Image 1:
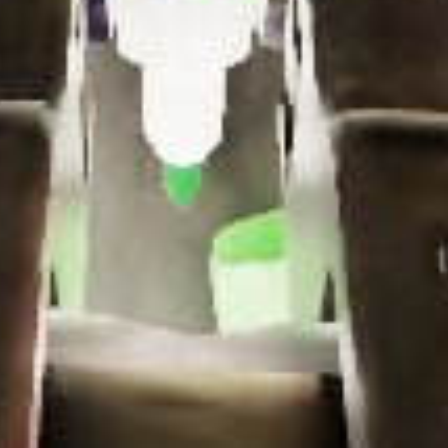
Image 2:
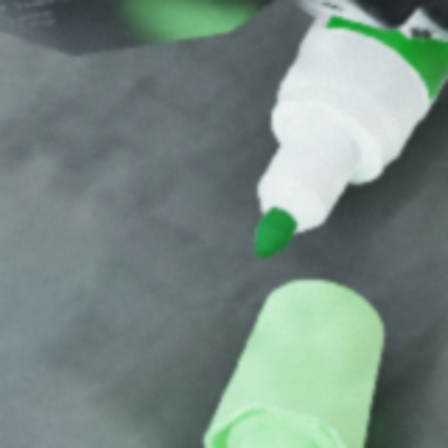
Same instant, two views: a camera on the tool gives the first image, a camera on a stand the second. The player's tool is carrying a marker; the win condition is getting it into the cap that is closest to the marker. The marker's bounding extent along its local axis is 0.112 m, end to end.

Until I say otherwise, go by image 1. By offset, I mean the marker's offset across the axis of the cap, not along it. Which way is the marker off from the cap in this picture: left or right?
left

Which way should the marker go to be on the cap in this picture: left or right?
right

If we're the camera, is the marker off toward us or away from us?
toward us

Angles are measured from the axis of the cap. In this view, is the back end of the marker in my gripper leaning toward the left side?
No

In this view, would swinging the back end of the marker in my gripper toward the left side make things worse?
No

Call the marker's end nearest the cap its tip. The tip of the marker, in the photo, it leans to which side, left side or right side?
left

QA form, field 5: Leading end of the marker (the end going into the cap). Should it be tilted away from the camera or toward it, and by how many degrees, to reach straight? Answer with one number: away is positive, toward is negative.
-8.6°

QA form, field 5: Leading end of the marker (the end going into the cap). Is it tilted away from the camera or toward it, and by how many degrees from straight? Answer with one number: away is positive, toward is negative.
8.6°

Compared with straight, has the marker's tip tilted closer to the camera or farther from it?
Farther from the camera.
